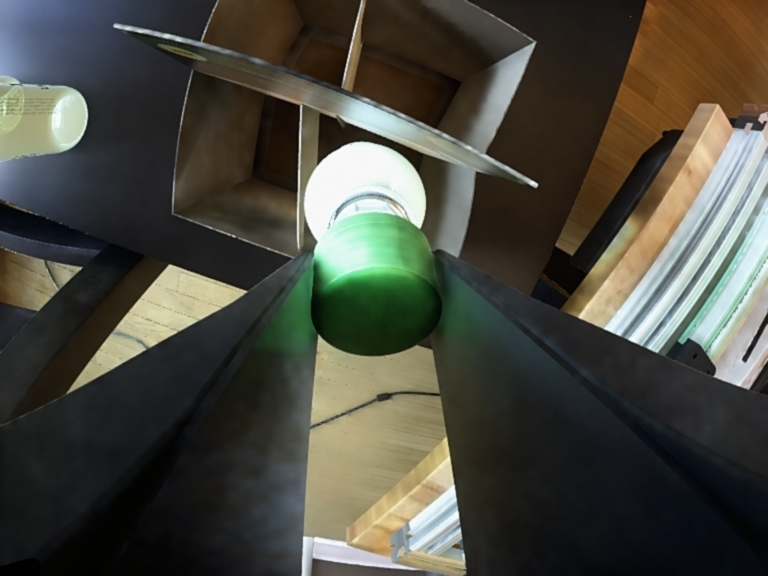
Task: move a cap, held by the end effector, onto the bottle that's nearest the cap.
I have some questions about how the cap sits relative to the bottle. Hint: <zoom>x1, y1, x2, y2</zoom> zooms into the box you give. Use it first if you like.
<zoom>290, 180, 460, 350</zoom>
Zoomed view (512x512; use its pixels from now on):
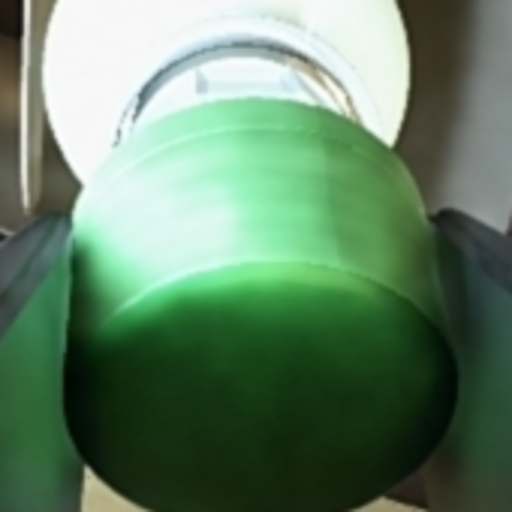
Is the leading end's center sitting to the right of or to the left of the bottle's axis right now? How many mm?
0.3 mm left
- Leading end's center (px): (248, 246)
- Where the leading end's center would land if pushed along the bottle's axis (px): (245, 227)
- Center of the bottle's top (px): (248, 218)
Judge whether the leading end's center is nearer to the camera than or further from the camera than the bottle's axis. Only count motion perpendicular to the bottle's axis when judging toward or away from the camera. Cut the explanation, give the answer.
Further
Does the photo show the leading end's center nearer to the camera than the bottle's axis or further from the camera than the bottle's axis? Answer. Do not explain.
Further
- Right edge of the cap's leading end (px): (425, 225)
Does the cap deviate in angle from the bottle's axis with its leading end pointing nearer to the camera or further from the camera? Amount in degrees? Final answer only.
22° nearer
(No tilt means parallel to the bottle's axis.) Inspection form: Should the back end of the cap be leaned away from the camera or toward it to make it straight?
The back end should be leaned 22° toward the camera.
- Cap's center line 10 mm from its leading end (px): (257, 343)
